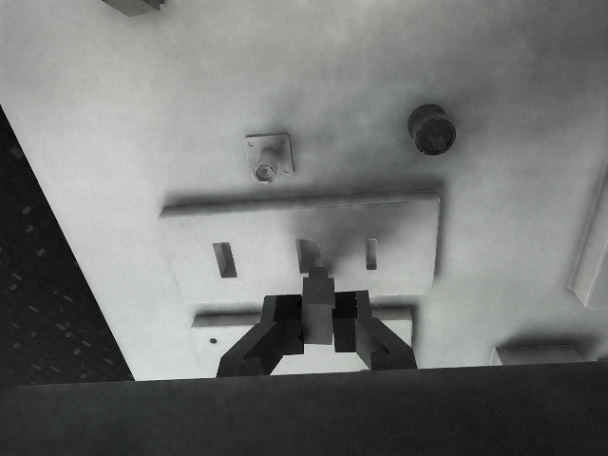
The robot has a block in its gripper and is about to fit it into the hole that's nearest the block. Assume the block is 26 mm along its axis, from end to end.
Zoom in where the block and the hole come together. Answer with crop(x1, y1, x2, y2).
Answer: crop(230, 200, 370, 340)
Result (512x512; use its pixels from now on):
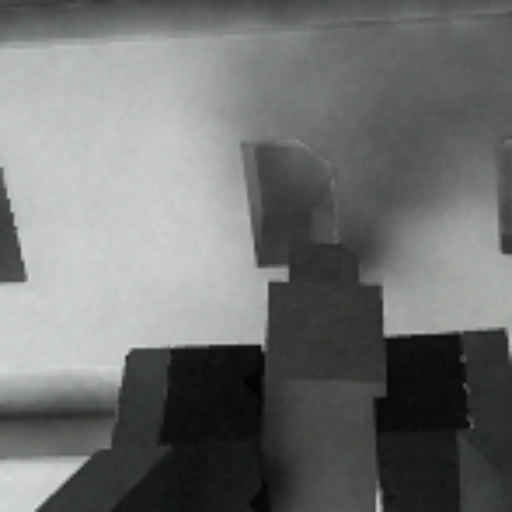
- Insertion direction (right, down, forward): [0.05, -0.54, 0.84]
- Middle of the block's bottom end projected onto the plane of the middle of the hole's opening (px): (322, 262)
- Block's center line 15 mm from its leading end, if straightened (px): (318, 387)
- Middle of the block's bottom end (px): (321, 298)
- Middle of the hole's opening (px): (290, 205)
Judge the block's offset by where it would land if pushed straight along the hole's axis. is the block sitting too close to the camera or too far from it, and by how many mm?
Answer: too far from the camera, 8.4 mm
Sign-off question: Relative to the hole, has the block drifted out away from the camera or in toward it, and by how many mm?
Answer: Out away from the camera, 8.4 mm
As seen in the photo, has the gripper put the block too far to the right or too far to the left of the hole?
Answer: It has put it too far to the right.
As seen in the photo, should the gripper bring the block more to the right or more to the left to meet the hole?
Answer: It should bring it more to the left.
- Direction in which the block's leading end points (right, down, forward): [0.03, -0.53, 0.85]
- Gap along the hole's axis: 6.7 mm
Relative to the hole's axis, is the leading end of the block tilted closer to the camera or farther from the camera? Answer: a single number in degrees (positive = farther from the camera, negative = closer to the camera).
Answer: 1
